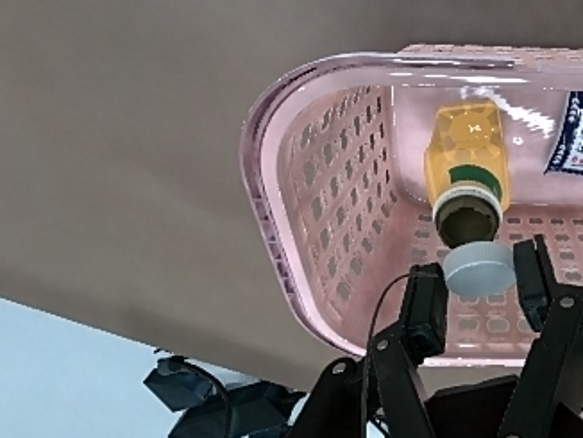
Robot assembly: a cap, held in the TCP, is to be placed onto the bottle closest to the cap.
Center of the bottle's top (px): (466, 231)
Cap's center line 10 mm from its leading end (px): (480, 277)
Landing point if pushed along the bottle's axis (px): (478, 244)
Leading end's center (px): (478, 261)
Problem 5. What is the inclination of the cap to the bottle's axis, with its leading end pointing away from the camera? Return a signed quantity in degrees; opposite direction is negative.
-17.8
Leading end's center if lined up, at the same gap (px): (466, 247)
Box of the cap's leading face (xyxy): [443, 240, 513, 278]
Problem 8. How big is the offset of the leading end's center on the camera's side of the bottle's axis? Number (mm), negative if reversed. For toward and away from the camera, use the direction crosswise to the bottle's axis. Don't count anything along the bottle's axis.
-10
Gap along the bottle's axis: 14 mm
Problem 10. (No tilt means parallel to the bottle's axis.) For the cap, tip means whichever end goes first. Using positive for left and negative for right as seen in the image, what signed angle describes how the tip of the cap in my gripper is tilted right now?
6.2°
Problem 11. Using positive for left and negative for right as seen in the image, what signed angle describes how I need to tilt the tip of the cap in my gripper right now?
-6.2°
